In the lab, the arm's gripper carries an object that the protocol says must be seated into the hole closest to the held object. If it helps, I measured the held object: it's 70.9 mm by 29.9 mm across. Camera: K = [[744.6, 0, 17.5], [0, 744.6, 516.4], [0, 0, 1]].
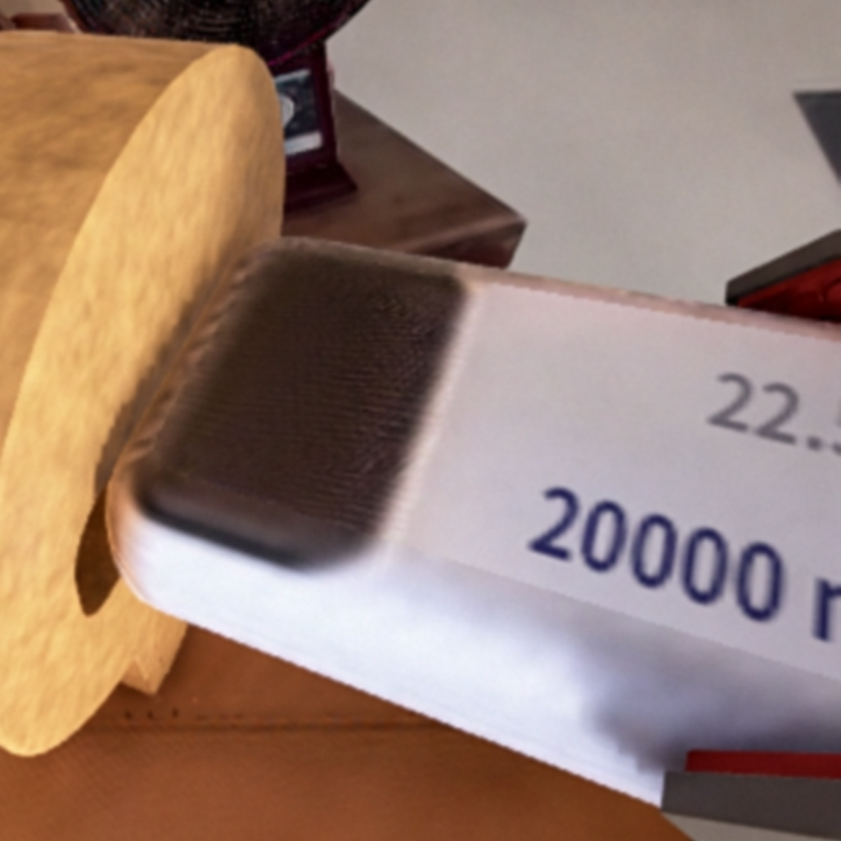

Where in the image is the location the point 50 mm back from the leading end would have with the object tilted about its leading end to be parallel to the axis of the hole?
(488, 487)
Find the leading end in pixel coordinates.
(171, 398)
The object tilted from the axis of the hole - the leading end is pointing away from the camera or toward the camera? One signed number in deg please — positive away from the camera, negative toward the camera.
0
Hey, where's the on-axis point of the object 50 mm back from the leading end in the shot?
(489, 484)
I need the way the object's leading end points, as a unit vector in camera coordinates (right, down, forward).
[-0.86, -0.32, 0.40]
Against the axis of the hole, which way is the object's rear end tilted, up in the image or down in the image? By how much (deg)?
Up, 1°
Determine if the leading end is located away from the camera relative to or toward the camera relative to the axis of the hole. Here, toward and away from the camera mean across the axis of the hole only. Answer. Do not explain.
Toward
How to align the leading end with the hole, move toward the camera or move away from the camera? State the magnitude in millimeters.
Away, 8.5 mm
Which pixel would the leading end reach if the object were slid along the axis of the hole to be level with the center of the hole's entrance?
(166, 397)
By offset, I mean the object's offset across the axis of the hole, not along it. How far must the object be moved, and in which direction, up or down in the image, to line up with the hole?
7.4 mm down
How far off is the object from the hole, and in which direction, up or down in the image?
7.4 mm up
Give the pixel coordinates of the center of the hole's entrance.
(166, 440)
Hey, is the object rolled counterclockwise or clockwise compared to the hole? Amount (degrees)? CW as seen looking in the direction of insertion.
0°
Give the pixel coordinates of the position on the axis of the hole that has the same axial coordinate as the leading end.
(170, 442)
